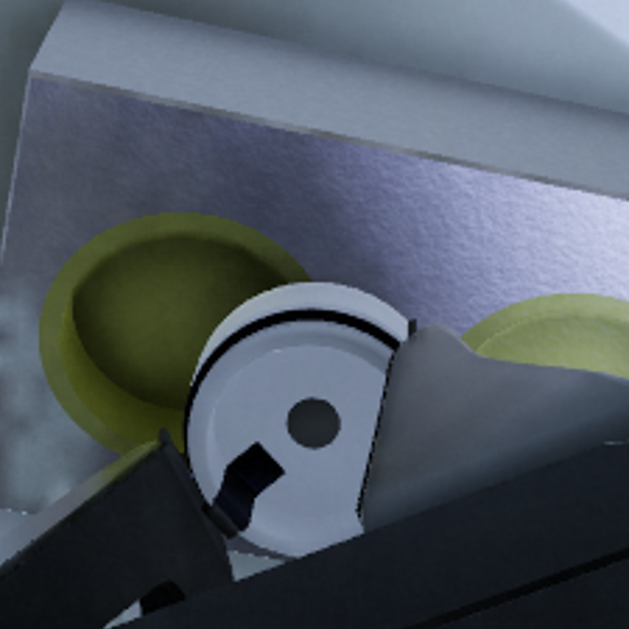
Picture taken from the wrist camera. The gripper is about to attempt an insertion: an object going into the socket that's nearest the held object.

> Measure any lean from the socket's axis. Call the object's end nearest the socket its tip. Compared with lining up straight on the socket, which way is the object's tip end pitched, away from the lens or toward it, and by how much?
Away from the lens, 10°

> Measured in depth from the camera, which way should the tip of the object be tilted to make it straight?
Toward the camera

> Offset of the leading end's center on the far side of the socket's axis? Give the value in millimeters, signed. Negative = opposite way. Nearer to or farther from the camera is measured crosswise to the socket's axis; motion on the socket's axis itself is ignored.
2.3

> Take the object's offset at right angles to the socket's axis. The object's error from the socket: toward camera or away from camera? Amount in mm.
Away from camera, 2.3 mm.

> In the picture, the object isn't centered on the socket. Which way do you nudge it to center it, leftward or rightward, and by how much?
Leftward, 14.9 mm

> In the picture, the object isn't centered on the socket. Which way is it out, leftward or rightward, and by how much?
Rightward, 14.9 mm

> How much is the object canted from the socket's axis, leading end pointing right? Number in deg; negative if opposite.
3

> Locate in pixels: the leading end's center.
[316, 399]

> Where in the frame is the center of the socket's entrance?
[185, 346]

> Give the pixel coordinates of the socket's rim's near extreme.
[192, 232]

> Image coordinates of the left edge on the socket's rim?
[59, 336]

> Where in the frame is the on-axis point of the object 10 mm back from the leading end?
[312, 434]

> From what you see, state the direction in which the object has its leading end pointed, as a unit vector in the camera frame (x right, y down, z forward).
[0.05, -0.22, 0.97]

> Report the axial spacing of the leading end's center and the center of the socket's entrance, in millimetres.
5.4

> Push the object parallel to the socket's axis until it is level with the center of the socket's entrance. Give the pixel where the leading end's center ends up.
[316, 374]
